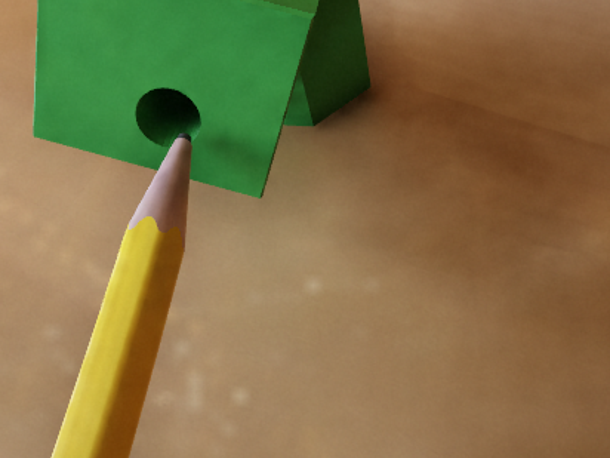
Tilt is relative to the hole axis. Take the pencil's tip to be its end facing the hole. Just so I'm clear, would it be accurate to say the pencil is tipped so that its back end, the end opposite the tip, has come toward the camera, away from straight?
No

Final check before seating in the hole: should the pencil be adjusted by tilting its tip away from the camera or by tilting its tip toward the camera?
It should be adjusted by tilting its tip 10° away from the camera.

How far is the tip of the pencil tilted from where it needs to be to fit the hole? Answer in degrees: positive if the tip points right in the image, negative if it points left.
-4°

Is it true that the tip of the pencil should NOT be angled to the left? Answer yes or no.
yes

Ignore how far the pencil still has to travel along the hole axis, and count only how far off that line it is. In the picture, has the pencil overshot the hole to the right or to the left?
It has overshot to the right.

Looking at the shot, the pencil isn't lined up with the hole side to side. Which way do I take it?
Left

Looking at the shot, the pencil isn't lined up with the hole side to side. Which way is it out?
Right
